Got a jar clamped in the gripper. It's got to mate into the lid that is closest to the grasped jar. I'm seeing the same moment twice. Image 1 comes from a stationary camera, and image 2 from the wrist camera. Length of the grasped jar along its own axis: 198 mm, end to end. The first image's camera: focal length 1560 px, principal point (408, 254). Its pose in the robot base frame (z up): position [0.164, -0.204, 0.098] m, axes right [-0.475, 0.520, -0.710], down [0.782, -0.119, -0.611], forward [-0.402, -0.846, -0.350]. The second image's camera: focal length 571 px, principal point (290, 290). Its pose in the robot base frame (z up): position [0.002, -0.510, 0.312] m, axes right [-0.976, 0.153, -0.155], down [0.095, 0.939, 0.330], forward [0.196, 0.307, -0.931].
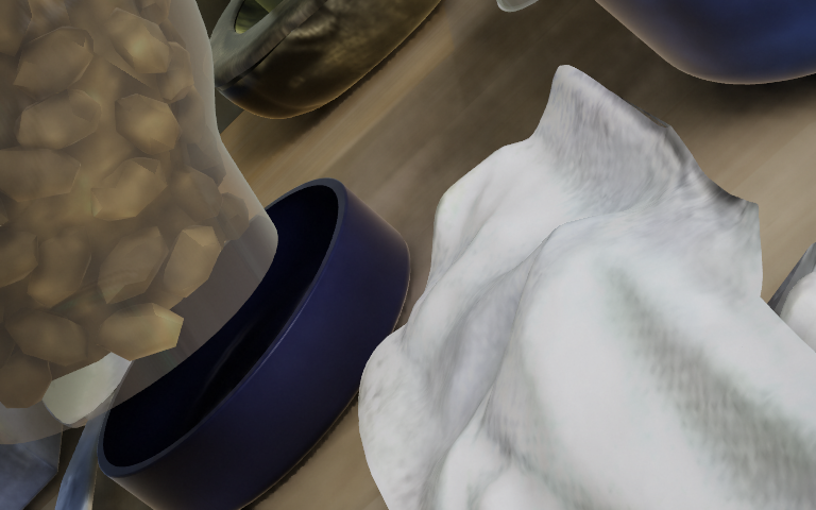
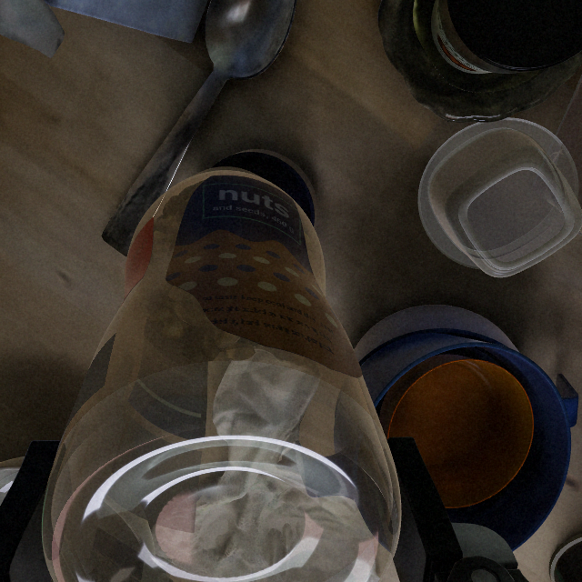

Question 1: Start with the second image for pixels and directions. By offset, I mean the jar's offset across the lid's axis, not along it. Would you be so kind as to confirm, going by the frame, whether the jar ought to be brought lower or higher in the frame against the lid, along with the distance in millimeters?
Higher, 2.6 mm
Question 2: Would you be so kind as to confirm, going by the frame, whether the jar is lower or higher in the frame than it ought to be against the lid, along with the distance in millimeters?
Lower, 2.6 mm
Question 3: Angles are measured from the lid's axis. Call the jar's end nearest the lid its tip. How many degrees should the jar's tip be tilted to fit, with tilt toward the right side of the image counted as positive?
14.5°
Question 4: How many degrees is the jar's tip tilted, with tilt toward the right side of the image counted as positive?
-14.5°
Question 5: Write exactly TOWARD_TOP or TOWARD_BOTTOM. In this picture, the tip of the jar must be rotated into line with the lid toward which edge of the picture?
TOWARD_BOTTOM
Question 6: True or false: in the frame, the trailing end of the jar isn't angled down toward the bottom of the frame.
False
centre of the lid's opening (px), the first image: (218, 320)
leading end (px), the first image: (126, 324)
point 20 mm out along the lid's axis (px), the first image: (131, 252)
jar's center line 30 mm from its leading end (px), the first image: (24, 184)
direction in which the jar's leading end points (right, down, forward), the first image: [0.49, 0.78, 0.38]
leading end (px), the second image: (227, 224)
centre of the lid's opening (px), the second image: (253, 214)
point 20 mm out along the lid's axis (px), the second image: (244, 223)
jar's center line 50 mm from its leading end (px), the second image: (227, 263)
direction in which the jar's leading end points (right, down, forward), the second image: [-0.10, -0.44, 0.89]
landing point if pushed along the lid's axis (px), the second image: (233, 218)
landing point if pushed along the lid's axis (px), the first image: (187, 371)
